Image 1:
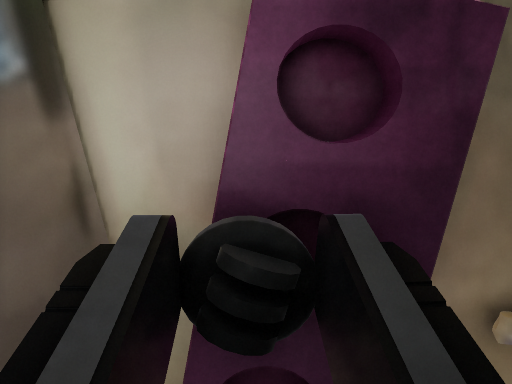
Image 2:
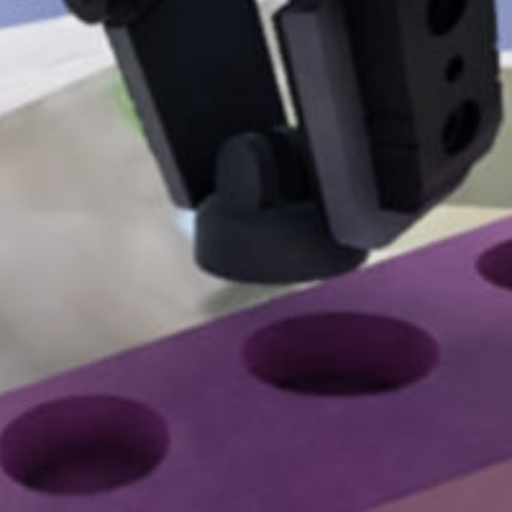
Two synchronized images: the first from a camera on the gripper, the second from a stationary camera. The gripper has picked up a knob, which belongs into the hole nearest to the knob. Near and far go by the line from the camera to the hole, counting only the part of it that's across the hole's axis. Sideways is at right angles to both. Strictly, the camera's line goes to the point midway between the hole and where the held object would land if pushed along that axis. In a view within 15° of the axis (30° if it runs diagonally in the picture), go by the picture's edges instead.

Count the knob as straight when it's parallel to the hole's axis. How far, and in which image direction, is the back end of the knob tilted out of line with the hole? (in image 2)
4° to the right
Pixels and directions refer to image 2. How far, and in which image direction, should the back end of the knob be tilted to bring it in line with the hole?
4° to the left
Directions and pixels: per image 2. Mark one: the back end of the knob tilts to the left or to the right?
right
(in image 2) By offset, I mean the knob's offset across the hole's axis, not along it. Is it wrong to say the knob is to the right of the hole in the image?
Yes
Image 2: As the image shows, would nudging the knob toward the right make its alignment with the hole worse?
No
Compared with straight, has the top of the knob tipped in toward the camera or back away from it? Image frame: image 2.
It has tipped 3 degrees back away from the camera.
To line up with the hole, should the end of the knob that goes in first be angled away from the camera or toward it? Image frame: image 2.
away
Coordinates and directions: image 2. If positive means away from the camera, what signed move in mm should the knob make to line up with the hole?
-10.9 mm
